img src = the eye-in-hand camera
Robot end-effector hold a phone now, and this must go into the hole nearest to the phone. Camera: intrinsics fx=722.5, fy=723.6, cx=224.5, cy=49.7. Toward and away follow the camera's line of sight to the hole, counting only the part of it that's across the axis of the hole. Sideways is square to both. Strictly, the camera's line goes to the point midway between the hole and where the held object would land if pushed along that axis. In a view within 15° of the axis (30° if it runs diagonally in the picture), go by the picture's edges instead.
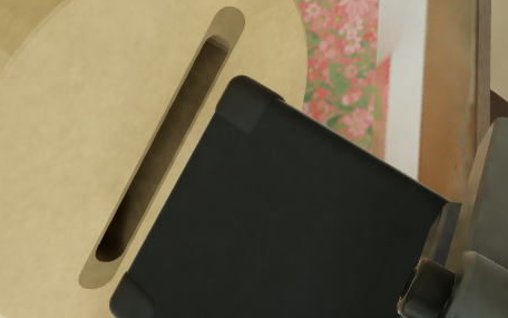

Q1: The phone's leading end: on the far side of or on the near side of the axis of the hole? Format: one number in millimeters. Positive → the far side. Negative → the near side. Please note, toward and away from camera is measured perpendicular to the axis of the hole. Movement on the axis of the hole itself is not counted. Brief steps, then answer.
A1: Leading end at (174, 190), hole at (163, 150)
Gap along the axis ≈ 19.7 mm
Pushed straight in, it lands at (135, 158)
Its miss has a component of 16.3 px to the near side
Scale that way ≈ 2.01 px/mm
Offset = 16.3 / 2.01 = 8.1 mm
=> -8.1
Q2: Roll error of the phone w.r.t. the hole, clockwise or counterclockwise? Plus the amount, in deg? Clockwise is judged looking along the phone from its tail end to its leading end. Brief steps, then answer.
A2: Across its leading end, its midline runs from (111, 304) to (237, 74)
Matched to the hole, that would run from (113, 304) to (235, 74)
So it's rolled about 1° clockwise
=> 1° clockwise
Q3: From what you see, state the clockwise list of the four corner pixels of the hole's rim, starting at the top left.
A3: (210, 30), (233, 41), (118, 262), (90, 261)
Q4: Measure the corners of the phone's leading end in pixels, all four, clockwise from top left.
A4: (229, 71), (244, 78), (120, 304), (102, 304)
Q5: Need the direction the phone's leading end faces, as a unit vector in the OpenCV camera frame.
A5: [-0.67, -0.38, 0.64]
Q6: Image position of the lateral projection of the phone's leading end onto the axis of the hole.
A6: (202, 180)
